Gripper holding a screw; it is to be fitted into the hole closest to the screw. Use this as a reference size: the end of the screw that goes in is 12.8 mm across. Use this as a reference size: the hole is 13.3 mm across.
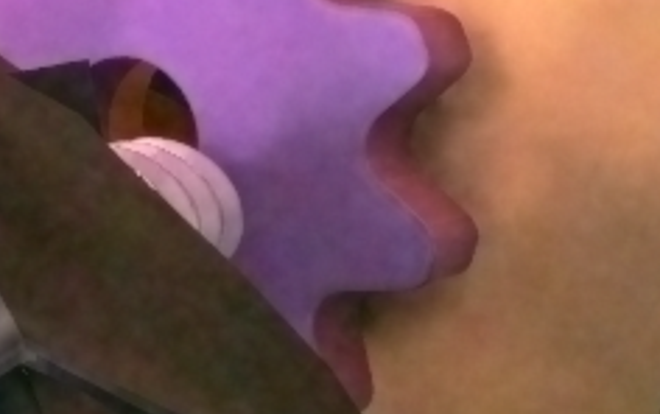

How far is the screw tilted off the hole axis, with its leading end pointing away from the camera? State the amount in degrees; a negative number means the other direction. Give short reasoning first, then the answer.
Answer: If it were straight, the screw would be seen about 30° from end-on
It's seen about 27° from end-on
Its rear end leans 30 - 27 = 3° nearer to the camera, so its leading end points further from the camera
Answer: 3
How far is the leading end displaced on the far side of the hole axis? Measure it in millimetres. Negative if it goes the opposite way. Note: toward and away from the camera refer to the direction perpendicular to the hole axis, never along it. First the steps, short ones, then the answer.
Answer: Leading end at [183, 206], hole at [124, 137]
Gap along the axis ≈ 0.8 mm
Pushed straight in, it lands at [188, 206]
Its miss has a component of 48.8 px nearer to the camera
Scale that way ≈ 10.58 px/mm
Offset = 48.8 / 10.58 = 4.6 mm
Answer: -4.6
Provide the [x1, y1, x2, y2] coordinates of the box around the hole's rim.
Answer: [58, 57, 195, 218]
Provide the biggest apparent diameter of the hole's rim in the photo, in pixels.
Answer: 163 px
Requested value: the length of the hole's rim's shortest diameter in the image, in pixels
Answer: 137 px
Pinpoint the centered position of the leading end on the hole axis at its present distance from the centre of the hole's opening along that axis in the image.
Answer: [120, 138]
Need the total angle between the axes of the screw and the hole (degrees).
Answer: 3°
